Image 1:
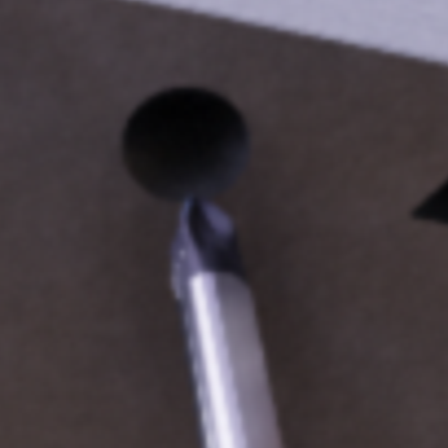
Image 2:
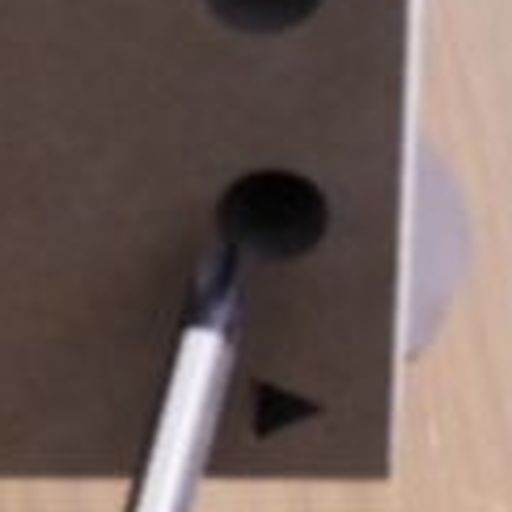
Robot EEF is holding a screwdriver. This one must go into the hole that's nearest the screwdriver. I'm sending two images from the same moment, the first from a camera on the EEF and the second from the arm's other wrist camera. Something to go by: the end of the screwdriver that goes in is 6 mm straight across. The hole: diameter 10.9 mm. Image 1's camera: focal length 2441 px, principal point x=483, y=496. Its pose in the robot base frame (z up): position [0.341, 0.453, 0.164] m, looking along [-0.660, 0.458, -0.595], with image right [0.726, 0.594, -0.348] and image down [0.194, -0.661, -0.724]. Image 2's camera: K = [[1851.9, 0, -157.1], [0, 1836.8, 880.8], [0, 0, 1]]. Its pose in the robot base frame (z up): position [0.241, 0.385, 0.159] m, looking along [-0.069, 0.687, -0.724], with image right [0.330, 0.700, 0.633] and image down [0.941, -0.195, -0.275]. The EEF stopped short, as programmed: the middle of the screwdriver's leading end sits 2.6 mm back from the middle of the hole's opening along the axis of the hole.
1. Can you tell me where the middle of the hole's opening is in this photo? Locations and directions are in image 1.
x=186, y=145
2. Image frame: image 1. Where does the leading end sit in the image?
x=195, y=203
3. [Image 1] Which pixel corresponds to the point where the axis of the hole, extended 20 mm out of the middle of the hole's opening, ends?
x=199, y=266
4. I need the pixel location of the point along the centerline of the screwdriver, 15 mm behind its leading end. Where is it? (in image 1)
x=215, y=309
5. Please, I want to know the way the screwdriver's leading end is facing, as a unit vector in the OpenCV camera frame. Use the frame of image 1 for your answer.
[-0.19, -0.66, 0.73]
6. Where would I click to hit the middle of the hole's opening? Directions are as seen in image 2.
x=271, y=216
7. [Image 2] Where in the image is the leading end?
x=229, y=248
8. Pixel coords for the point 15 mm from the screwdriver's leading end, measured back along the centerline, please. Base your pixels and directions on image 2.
x=198, y=359
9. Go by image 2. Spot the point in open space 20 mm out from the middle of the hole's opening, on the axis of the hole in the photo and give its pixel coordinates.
x=249, y=355
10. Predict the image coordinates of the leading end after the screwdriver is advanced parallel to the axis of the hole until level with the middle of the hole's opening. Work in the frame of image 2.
x=232, y=231
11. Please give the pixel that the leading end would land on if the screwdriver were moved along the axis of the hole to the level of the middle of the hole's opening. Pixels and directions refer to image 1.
x=194, y=188
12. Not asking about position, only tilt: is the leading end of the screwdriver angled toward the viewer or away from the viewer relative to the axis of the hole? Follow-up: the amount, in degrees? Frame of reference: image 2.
5° toward
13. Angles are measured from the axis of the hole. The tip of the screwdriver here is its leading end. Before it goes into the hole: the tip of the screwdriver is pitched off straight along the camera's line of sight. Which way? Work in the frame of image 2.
Toward the lens
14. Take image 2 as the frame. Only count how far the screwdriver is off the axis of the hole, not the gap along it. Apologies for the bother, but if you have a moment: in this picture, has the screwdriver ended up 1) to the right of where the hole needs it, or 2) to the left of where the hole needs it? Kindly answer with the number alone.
2
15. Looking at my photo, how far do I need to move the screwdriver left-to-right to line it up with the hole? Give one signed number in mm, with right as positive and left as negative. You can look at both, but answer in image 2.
+4 mm
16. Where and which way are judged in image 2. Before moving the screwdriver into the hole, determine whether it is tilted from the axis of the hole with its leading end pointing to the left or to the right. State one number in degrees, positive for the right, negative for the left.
+4
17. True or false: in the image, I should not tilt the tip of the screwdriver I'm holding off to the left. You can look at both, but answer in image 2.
False
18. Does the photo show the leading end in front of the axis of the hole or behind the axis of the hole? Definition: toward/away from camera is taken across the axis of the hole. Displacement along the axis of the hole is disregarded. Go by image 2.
behind
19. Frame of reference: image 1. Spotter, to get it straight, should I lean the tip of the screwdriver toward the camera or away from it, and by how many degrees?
Away from the camera, 6°
